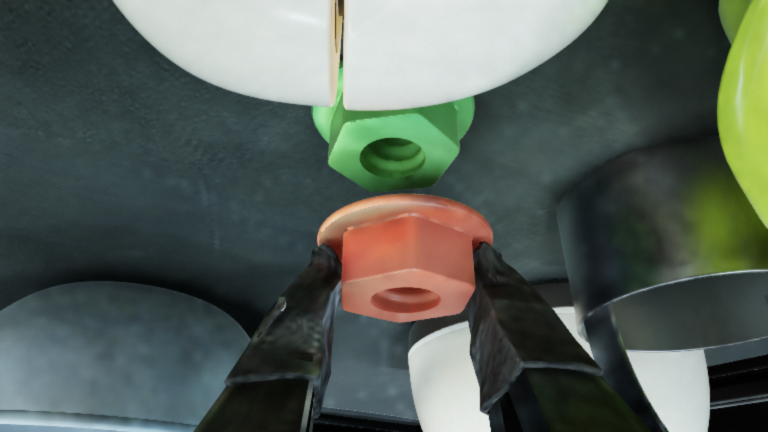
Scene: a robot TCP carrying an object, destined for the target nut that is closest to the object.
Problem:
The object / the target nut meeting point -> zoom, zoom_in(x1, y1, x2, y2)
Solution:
zoom_in(250, 40, 560, 350)
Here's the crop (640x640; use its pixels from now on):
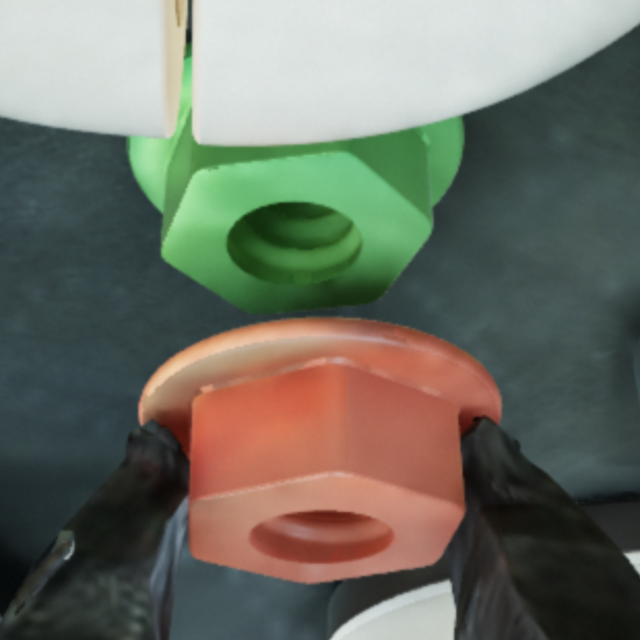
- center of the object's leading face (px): [319, 409]
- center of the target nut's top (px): [294, 246]
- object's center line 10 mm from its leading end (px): [320, 505]
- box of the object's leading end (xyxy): [140, 311, 499, 482]
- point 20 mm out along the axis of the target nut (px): [293, 430]
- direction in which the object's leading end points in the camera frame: [0.00, -0.86, 0.51]
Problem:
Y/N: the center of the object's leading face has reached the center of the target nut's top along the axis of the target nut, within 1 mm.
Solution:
no
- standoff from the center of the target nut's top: 13.7 mm
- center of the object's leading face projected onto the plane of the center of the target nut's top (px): [317, 292]
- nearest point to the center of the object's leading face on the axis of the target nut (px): [293, 368]
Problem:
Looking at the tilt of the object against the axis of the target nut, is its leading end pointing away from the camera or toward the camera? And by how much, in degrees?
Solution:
toward, 1°
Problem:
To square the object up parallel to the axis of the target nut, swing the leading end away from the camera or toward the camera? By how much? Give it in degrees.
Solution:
away, 1°
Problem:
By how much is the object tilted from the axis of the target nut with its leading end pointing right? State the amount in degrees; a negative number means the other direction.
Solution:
0
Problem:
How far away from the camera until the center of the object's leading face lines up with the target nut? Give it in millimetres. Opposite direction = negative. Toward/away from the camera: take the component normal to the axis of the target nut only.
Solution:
-7.7
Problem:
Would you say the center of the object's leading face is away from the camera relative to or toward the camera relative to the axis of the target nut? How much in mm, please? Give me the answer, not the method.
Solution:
away, 7.7 mm
